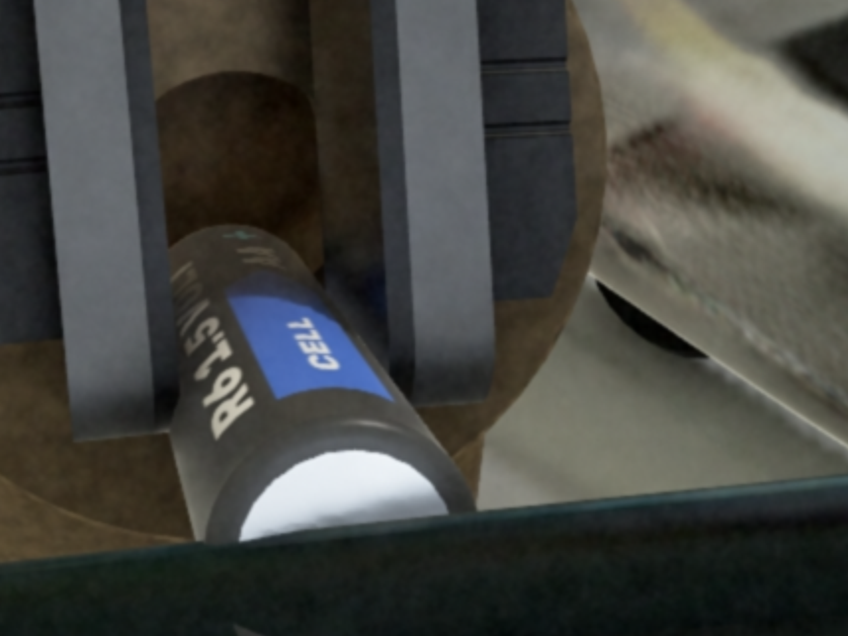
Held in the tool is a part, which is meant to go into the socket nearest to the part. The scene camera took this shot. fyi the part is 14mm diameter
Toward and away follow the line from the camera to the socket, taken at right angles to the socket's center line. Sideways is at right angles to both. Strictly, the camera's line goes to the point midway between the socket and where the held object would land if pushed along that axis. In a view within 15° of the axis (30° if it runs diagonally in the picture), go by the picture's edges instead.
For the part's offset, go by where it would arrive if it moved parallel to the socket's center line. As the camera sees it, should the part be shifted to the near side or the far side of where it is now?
the near side
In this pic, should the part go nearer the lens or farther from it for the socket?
Nearer
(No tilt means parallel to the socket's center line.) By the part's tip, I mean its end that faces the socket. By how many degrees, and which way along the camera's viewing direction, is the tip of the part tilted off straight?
3° away from the camera
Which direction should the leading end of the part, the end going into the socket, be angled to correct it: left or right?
right
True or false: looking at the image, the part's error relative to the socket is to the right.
False
